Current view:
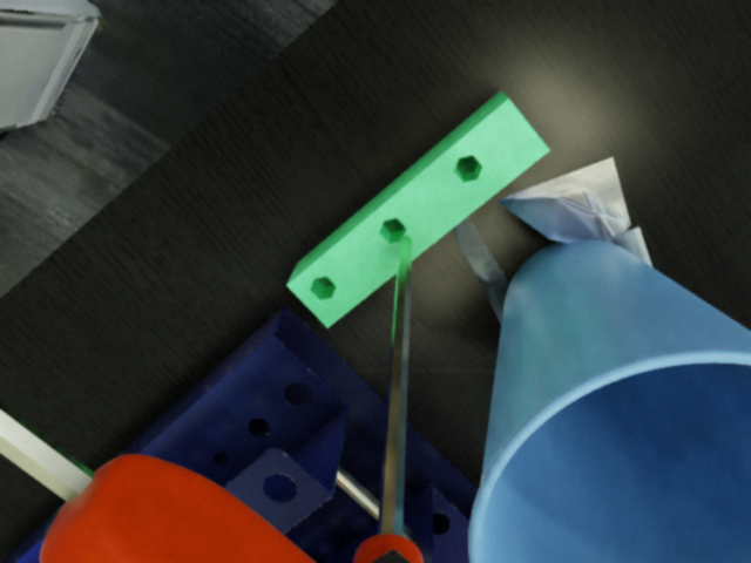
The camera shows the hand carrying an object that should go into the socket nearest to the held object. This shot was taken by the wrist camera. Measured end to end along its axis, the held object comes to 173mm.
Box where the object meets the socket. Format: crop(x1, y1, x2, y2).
crop(360, 190, 480, 310)
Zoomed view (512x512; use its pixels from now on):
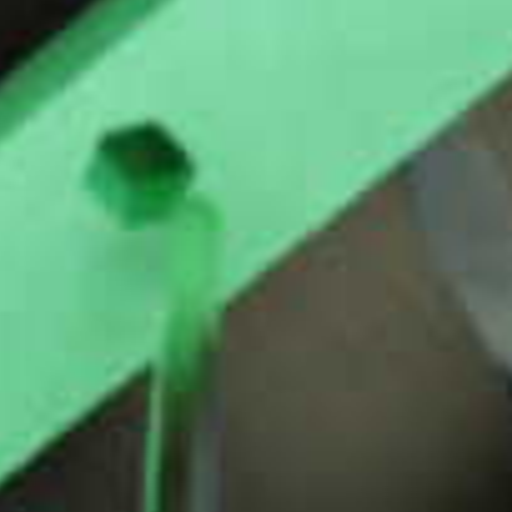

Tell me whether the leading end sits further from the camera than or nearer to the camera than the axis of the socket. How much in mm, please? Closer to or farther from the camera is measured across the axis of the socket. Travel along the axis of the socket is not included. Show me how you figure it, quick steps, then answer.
Leading end at (195, 214), socket at (139, 174)
Gap along the axis ≈ 3.1 mm
Pushed straight in, it lands at (196, 203)
Its miss has a component of 22.0 px further from the camera
Scale that way ≈ 12.06 px/mm
Offset = 22.0 / 12.06 = 1.8 mm
=> Further, 1.8 mm

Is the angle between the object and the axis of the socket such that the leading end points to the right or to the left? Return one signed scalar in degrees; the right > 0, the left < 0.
+1

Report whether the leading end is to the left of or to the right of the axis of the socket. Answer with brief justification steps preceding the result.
Leading end at (195, 214), socket at (139, 174)
Gap along the axis ≈ 3.1 mm
Pushed straight in, it lands at (196, 203)
Its miss has a component of 59.1 px to the right
Scale that way ≈ 12.58 px/mm
Offset = 59.1 / 12.58 = 4.7 mm
=> Right

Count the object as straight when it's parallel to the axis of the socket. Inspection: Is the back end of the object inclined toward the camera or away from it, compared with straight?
The back end is inclined 5° away from the camera.

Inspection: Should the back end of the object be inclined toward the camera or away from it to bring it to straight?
The back end should be inclined 5° toward the camera.
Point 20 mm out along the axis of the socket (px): (128, 252)
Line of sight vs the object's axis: 22°
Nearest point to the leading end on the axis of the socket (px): (138, 185)
